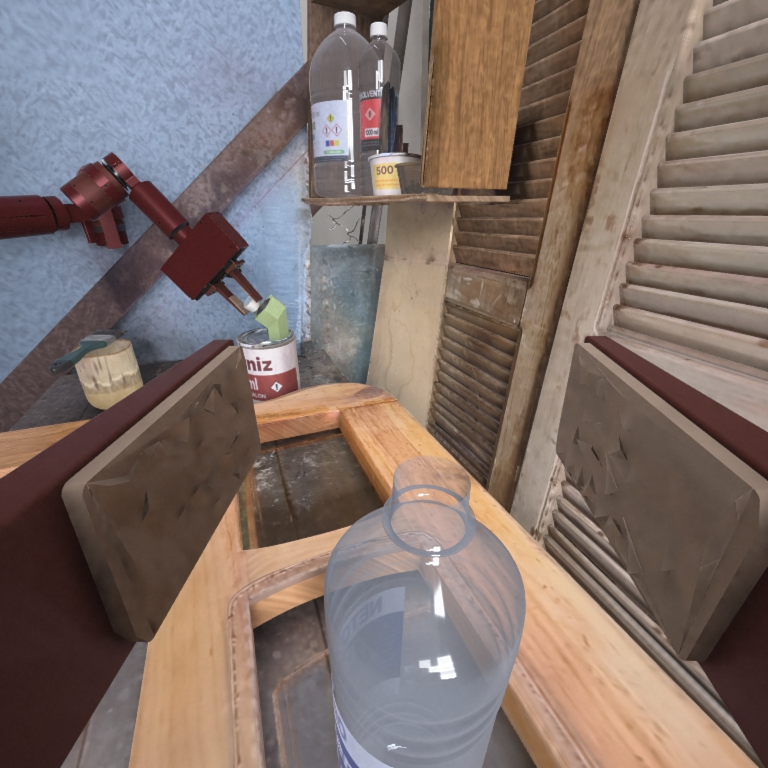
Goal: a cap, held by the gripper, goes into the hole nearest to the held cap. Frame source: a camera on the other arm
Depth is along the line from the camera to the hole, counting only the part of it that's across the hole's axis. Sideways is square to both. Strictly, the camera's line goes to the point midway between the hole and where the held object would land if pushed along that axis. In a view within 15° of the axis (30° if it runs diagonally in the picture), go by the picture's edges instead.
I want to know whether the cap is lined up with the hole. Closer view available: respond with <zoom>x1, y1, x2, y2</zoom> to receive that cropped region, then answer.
<zoom>200, 260, 300, 360</zoom>
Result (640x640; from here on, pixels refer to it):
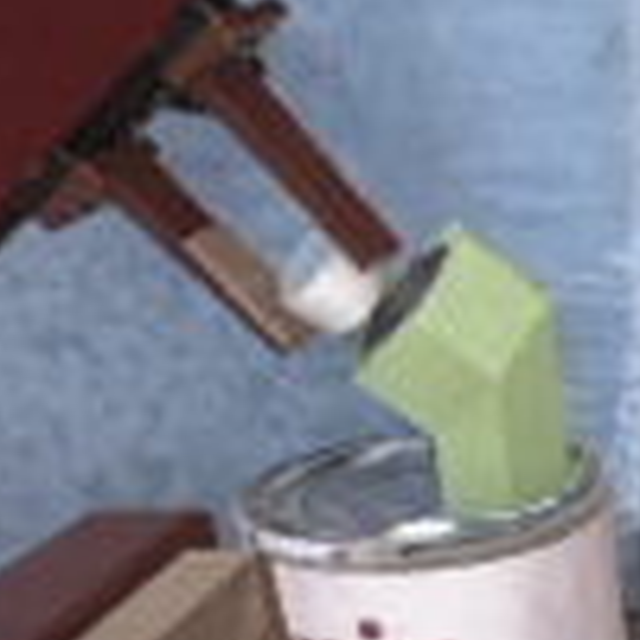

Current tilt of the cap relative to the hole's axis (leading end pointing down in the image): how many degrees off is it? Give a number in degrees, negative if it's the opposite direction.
-4

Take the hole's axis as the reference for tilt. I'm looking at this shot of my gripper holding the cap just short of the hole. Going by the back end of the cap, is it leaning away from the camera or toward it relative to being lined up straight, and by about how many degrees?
Toward the camera, 8°
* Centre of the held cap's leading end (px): [358, 293]
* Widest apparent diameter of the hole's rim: 112 px
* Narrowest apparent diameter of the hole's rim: 25 px
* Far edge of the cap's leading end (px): [344, 282]
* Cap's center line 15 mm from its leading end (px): [314, 265]
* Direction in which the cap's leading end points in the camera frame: [0.64, 0.42, 0.64]
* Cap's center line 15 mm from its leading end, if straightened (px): [315, 261]
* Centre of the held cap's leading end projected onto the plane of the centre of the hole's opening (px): [379, 308]
